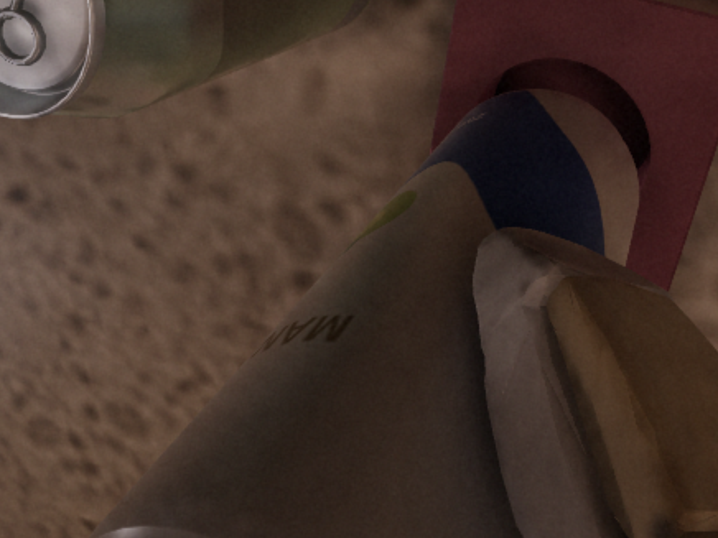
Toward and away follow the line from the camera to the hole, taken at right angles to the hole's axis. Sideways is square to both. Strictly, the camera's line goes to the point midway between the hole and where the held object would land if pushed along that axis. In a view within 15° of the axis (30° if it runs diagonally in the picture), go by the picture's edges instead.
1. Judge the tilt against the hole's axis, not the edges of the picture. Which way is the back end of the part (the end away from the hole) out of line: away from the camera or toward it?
Away from the camera
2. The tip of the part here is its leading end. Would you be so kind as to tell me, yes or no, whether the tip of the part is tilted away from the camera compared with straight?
No
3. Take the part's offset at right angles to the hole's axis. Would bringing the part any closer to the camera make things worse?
Yes
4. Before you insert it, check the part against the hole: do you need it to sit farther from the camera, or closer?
Farther
